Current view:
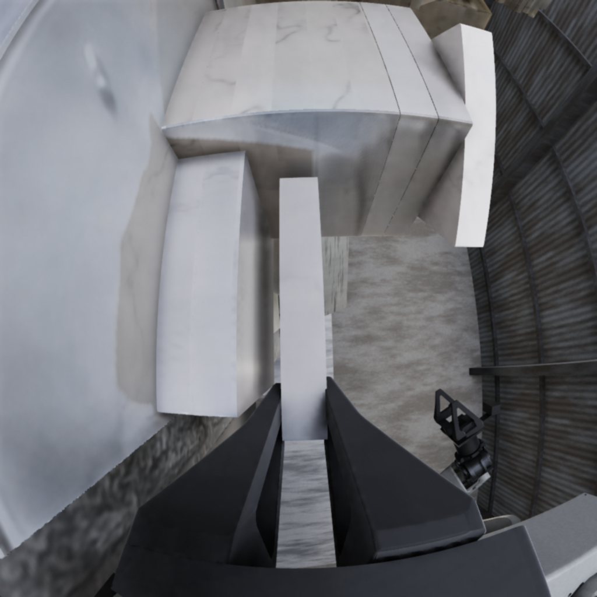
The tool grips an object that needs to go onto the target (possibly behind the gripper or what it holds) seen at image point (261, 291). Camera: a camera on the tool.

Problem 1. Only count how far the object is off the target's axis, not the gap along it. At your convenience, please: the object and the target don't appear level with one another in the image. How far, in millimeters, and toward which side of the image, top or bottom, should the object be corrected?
Toward the top, 11.2 mm
